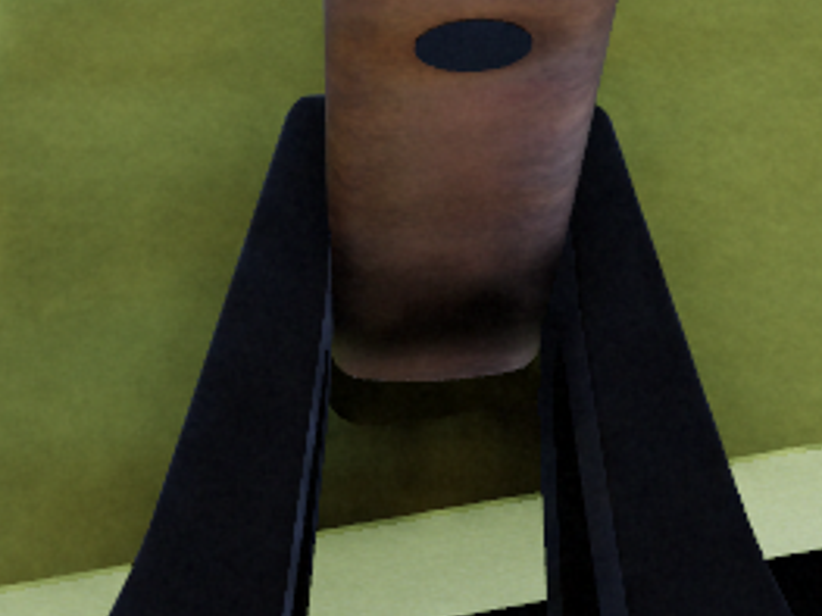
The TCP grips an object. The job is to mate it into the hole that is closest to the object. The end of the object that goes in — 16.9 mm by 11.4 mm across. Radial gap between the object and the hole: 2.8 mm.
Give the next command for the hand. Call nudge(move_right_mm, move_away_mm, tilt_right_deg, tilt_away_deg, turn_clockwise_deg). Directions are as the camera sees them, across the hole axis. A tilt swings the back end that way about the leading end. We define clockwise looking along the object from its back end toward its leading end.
nudge(1.5, 1.9, 0, 1, -6)

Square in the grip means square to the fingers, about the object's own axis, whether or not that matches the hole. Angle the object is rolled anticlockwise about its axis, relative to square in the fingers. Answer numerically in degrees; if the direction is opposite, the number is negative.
2

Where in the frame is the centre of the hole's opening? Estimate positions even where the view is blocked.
(450, 305)

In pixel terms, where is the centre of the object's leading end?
(431, 312)

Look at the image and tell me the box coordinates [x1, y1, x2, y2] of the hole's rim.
[309, 187, 600, 436]

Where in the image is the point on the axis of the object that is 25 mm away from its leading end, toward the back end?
(441, 202)

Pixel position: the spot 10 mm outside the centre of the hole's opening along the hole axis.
(454, 263)

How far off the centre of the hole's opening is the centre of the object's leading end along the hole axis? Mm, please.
3.9 mm

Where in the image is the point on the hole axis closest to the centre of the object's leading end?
(452, 289)

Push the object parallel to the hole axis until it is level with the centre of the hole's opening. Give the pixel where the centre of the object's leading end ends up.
(430, 328)
